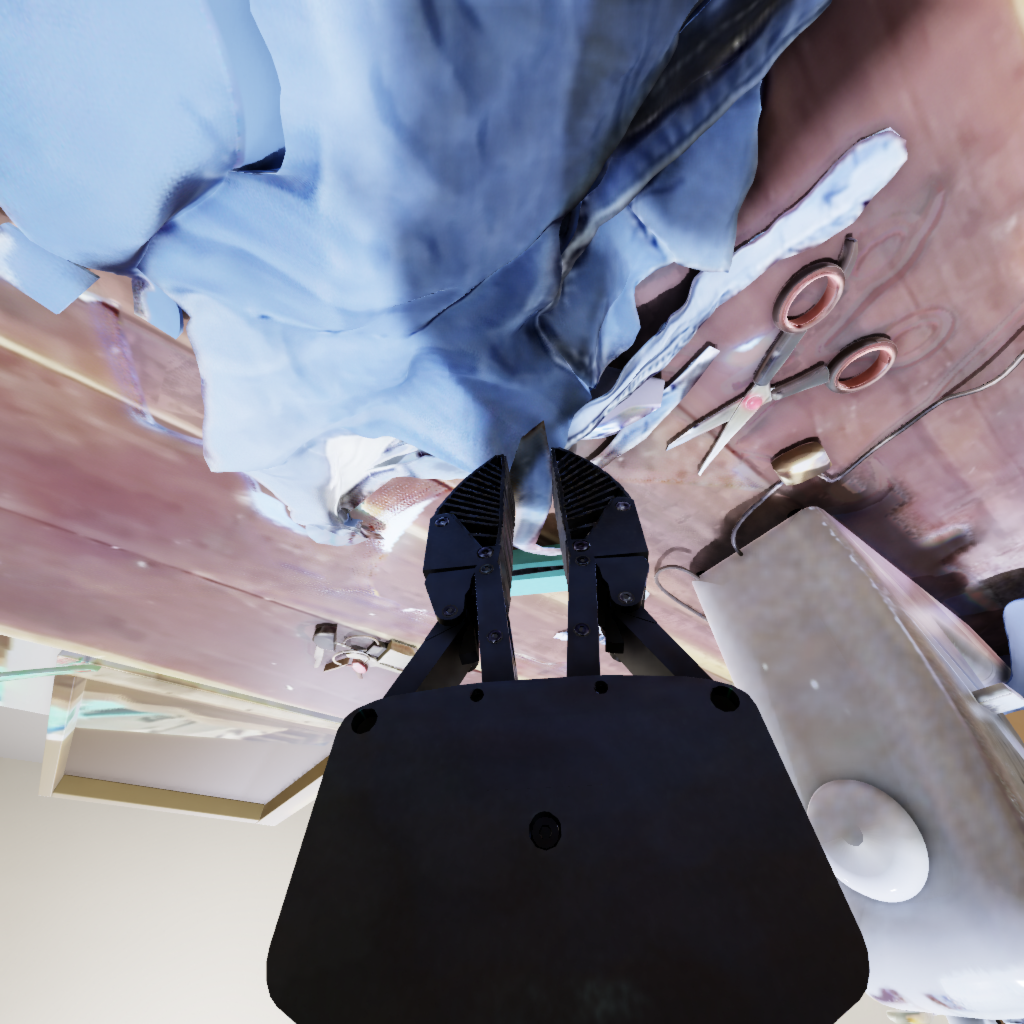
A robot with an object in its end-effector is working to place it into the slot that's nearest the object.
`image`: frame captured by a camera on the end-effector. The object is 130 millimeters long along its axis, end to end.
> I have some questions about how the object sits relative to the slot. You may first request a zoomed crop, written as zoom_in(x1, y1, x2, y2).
zoom_in(470, 390, 690, 610)
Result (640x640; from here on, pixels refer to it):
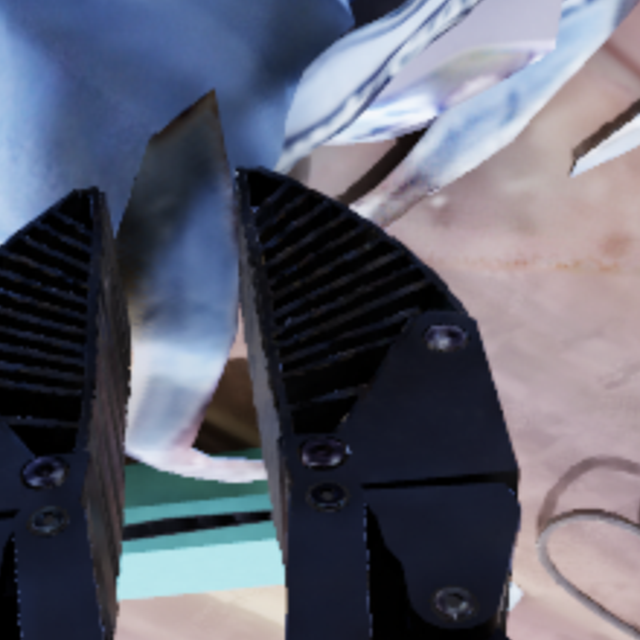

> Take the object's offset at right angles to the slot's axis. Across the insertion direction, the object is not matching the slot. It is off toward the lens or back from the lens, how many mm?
Toward the lens, 10 mm.

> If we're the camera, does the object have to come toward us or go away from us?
away from us

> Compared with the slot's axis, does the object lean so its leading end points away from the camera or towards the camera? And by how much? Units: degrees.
2° away

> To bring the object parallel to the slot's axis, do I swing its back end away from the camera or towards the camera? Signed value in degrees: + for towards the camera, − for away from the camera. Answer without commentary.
-2
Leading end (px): (249, 479)
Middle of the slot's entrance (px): (187, 523)
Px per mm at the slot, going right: 4.0
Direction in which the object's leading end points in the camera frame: [0.15, 0.47, 0.87]
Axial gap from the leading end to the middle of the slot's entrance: 38 mm
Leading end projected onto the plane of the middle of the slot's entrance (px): (261, 542)
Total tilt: 2°
